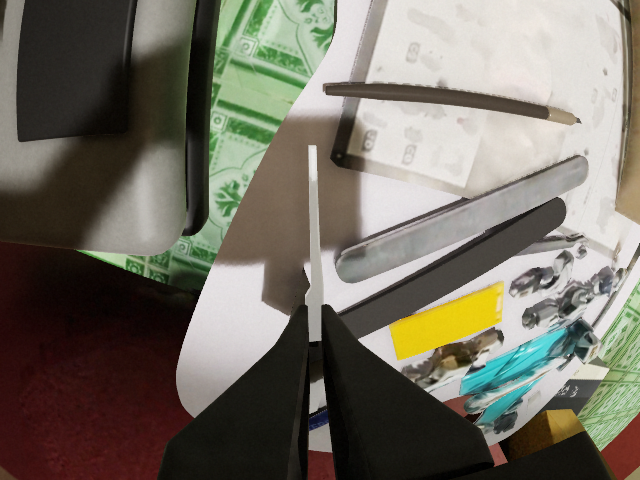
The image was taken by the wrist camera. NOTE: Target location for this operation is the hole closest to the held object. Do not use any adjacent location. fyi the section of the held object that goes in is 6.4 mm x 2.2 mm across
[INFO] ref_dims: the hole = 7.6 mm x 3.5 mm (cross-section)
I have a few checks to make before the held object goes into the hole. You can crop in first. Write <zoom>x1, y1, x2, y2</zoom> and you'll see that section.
<zoom>270, 280, 370, 380</zoom>
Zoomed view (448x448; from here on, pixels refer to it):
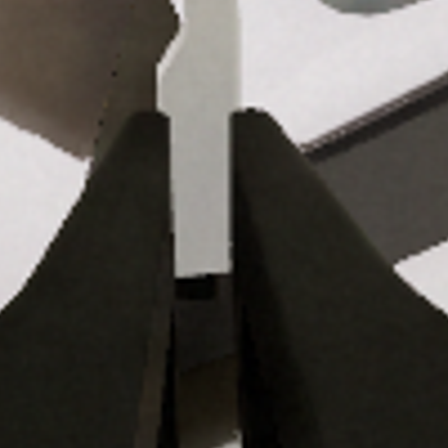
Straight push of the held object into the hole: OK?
Not yet. Tilt the held object's rear end 10.7° to the right and 5.0° further from the camera, pivoting on its leading end. Turn it 3.6° clockwise, as seen from its rear end. Move the held object 2 mm to the left. Then guide it straight in.
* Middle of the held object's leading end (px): x=203, y=270
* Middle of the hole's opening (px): x=175, y=285
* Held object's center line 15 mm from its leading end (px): x=197, y=134
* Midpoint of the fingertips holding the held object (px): x=200, y=168
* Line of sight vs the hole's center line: 48.4°
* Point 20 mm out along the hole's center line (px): x=216, y=98
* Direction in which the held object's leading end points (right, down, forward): [0.02, 0.89, 0.45]
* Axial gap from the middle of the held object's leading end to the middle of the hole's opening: 3 mm
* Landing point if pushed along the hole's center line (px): x=198, y=292
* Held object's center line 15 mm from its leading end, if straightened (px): x=235, y=130
